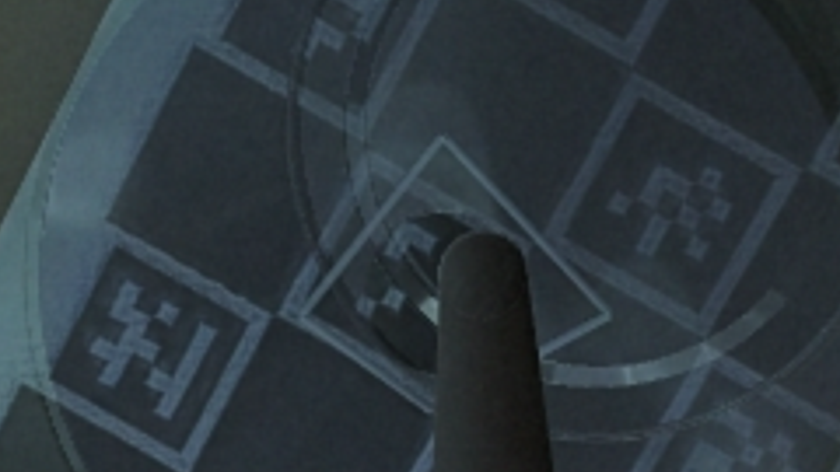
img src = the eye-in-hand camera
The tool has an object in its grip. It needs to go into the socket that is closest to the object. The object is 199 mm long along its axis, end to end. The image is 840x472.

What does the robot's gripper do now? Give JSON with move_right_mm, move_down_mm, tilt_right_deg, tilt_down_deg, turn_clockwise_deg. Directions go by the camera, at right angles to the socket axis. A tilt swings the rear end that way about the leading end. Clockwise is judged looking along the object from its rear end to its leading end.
{"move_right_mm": -1.9, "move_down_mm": 0.7, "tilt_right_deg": -9, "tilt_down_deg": 0, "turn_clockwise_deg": 0}

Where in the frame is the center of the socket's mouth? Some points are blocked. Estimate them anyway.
(460, 280)

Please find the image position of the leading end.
(483, 275)

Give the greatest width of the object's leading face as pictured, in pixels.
91 px

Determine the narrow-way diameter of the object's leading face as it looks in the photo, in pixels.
90 px

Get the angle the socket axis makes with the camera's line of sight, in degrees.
12°

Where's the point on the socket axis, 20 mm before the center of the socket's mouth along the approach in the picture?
(412, 326)

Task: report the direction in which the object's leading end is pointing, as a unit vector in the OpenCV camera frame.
[0.00, -0.31, 0.95]

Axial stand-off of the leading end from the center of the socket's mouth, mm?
Hard to tell from nearly end-on: probably 0 to 9 mm. A look from the side would settle it.

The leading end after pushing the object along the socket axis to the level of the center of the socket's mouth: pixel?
(488, 270)
